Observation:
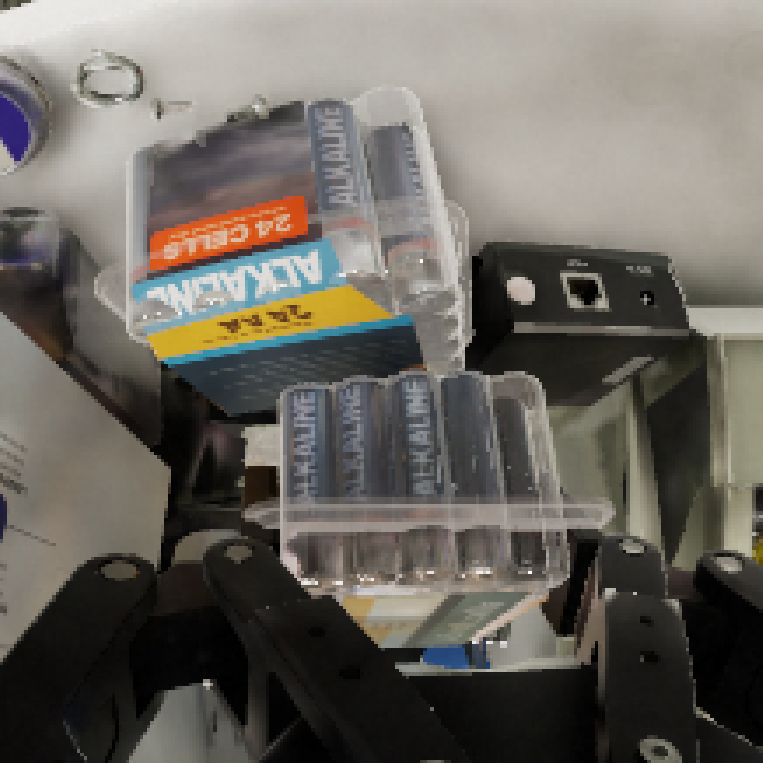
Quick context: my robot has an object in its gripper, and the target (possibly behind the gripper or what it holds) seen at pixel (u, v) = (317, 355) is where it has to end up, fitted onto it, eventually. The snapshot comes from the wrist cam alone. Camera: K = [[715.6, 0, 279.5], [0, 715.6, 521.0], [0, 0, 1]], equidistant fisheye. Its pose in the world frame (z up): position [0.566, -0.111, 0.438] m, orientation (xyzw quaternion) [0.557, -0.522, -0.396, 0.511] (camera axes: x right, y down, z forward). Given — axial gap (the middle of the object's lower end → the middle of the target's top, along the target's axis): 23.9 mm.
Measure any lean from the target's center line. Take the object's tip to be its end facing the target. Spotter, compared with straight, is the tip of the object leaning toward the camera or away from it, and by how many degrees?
Away from the camera, 10°
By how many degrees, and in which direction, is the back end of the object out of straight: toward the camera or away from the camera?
10°, toward the camera
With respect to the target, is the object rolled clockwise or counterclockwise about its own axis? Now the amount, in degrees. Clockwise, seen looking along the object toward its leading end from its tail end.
15 deg clockwise
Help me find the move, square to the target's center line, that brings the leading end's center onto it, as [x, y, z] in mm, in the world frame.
[-5.4, 15.5, 0.0]
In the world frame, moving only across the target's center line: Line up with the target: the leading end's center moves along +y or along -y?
+y
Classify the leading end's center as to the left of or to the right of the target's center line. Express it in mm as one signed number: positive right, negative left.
+16.4
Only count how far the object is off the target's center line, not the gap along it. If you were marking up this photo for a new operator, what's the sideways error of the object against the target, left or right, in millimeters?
Right, 16.4 mm
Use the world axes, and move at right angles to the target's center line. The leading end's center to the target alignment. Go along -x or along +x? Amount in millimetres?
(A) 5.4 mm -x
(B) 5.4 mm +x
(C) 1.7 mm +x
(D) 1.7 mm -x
A
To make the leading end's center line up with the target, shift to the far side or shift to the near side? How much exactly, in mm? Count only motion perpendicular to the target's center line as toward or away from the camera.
Hard to tell from this view: somewhere between 8.0 mm to the near side and 2.0 mm to the far side. A closer look or another angle would help.
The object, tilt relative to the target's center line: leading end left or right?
Right
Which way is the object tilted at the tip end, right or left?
Right
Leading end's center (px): [396, 438]
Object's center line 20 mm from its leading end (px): [402, 518]
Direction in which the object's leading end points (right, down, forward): [-0.01, -0.94, 0.33]
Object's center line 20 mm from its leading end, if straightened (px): [407, 521]
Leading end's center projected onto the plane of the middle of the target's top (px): [383, 346]
